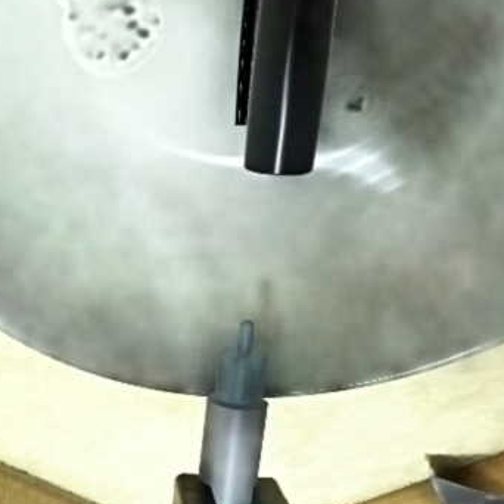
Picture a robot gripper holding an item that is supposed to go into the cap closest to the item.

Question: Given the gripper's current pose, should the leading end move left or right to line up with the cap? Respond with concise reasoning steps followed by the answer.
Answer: Leading end at (247, 319), cap at (277, 169)
Gap along the axis ≈ 28.3 mm
Pushed straight in, it lands at (264, 170)
Its miss has a component of 13.2 px left
Scale that way ≈ 5.68 px/mm
Offset = 13.2 / 5.68 = 2.3 mm
So: Right

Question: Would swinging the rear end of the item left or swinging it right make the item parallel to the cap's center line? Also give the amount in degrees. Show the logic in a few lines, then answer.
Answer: Leading end at (247, 319)
30 mm back along its center line: (230, 461)
If it were straight, that would be at (233, 452)
The difference has a component of 1.7 px left
At about 4.83 px/mm, that's 1.7 / 4.83 = 0.4 mm
Its rear end leans asin(0.4 / 30) = 1° that way, so its leading end points right
So: Right, 1°

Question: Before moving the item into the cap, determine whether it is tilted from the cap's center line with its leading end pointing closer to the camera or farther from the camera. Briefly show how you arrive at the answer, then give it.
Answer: Leading end at (247, 319)
30 mm back along its center line: (230, 461)
If it were straight, that would be at (233, 452)
The difference has a component of 10.7 px closer to the camera
At about 2.39 px/mm, that's 10.7 / 2.39 = 4.5 mm
Its rear end leans asin(4.5 / 30) = 9° that way, so its leading end points farther from the camera
So: Farther

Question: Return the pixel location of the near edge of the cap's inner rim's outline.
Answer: (277, 174)

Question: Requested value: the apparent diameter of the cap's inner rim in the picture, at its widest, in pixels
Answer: 61 px

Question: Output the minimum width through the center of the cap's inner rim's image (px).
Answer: 10 px

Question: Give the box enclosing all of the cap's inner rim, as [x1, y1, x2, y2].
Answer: [247, 164, 308, 175]

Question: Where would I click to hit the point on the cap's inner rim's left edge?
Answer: (247, 167)

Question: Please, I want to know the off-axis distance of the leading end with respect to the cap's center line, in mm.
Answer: 3.0 mm
